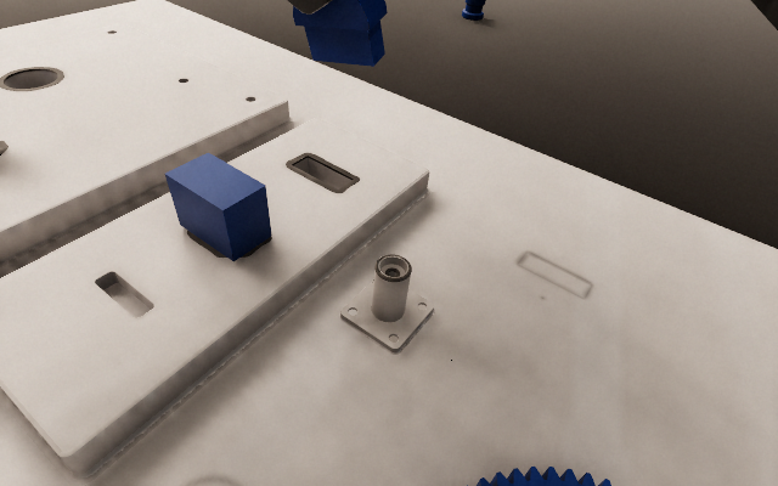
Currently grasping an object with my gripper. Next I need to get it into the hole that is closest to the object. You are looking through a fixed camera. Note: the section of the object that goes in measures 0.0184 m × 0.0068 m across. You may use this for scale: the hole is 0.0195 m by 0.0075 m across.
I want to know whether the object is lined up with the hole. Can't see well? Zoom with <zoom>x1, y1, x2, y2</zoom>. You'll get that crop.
<zoom>180, 0, 450, 270</zoom>
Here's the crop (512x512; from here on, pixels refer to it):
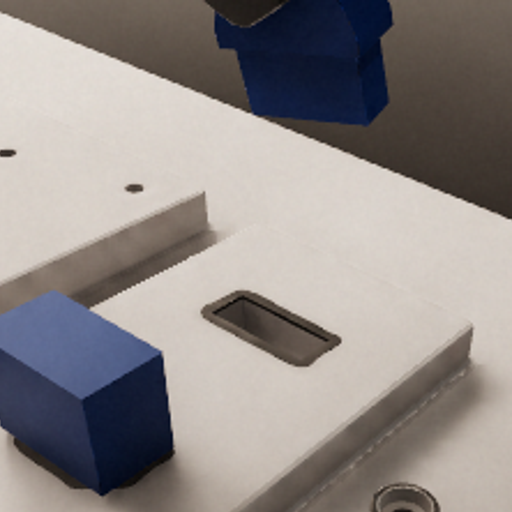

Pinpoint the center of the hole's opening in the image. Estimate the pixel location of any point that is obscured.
(270,326)

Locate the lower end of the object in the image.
(319,108)

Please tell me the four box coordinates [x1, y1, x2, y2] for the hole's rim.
[210, 294, 330, 360]

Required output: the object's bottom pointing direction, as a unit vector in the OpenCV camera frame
[0.13, 0.67, 0.73]

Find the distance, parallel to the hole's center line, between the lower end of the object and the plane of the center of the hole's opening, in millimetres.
35.1 mm

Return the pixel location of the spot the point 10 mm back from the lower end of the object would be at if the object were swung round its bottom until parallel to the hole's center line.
(321,32)

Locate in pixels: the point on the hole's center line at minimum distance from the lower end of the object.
(266,112)

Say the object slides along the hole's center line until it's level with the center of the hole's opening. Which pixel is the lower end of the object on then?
(315,319)

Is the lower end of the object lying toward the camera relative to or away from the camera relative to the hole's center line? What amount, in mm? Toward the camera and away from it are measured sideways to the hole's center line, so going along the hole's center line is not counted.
away, 2.2 mm

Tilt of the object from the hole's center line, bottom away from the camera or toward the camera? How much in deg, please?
away, 3°

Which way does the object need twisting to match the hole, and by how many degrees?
Clockwise, 11°

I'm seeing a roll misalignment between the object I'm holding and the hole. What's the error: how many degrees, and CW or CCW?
11° CCW

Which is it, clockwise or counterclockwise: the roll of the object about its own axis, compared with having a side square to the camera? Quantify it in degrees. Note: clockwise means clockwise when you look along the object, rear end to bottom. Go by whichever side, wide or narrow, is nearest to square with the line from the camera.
clockwise, 34°

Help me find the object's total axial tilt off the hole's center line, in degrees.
13°
